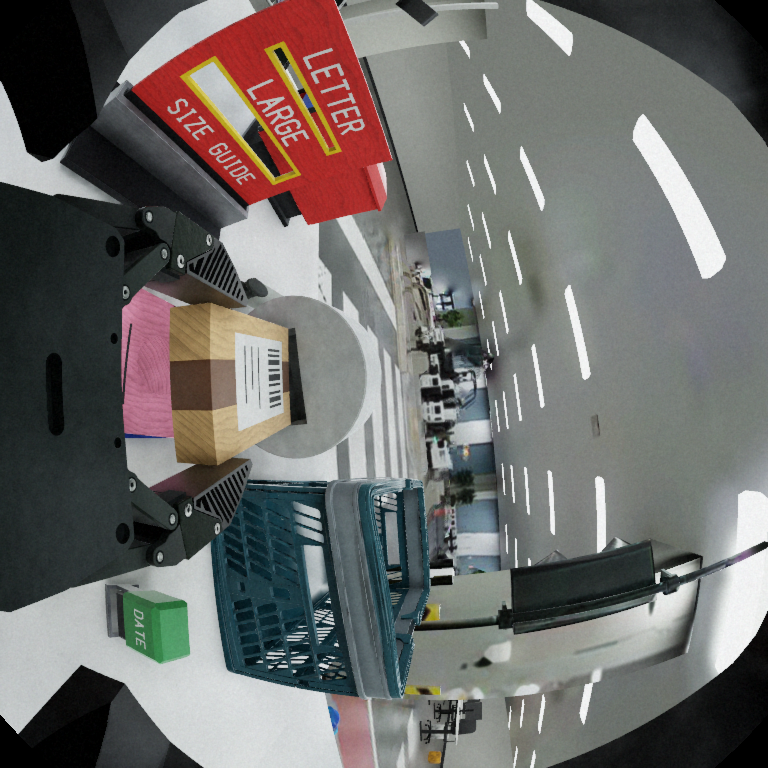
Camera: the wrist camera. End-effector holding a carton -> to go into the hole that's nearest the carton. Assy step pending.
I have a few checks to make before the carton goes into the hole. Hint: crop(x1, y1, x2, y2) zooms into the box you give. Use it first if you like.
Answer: crop(80, 260, 350, 530)
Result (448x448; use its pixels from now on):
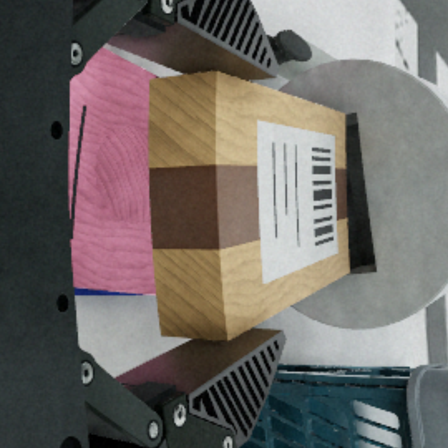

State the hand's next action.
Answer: Tilt the carton's rear end 10° away from the camera, pivoting on its leading end. Twist it 6° counterclockwise, as seen from its rear end. Shift the carton 1.6 mm down in the image and 9.7 mm toward the camera. Then guide it straight in.

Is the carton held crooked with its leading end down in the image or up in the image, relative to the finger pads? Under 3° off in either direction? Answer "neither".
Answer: neither
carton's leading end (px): x=322, y=193
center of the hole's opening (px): x=343, y=195
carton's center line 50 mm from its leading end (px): x=285, y=197
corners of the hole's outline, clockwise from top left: x=312, y=121, x=356, y=112, x=377, y=272, x=331, y=276
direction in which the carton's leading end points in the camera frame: [0.03, -0.05, 1.00]
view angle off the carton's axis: 20°
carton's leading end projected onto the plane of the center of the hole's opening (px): x=327, y=193
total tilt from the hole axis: 10°
